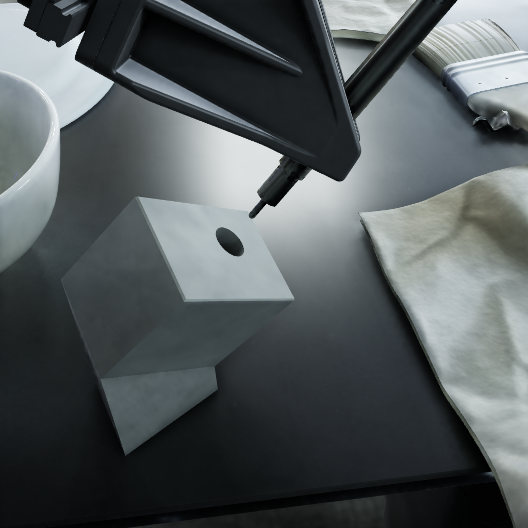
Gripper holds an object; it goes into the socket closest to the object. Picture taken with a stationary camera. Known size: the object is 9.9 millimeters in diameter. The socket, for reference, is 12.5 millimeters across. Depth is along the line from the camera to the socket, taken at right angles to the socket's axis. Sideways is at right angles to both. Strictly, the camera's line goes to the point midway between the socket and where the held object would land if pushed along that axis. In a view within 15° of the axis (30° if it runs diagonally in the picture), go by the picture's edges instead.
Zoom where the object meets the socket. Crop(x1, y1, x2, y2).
crop(210, 170, 330, 290)
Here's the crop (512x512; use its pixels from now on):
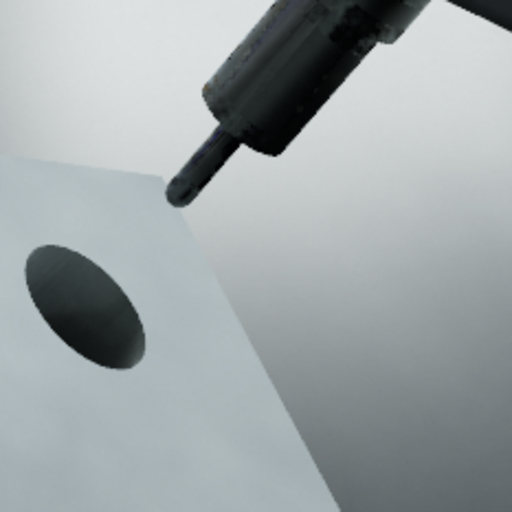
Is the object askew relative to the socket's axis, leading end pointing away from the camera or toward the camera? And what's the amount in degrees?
5.3 degrees toward
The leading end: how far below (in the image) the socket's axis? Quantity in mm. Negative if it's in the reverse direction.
-1.3
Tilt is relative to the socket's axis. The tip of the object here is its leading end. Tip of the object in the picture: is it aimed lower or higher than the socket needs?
lower
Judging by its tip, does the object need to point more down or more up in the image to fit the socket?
up
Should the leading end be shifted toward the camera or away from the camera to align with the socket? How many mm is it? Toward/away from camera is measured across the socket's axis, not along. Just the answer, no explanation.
0.9 mm away
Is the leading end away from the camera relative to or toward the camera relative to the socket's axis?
toward
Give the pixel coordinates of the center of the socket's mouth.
(86, 306)
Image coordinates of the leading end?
(170, 203)
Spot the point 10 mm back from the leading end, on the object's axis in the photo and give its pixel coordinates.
(248, 112)
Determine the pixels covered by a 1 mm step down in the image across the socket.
12.4
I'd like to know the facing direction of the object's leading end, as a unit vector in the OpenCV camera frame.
[-0.61, 0.67, 0.42]
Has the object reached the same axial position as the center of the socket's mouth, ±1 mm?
no
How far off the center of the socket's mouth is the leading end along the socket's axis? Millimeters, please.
12.6 mm
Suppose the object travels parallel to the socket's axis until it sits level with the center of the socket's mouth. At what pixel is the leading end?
(70, 299)
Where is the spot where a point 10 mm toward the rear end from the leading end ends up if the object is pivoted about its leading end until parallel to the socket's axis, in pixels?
(253, 124)
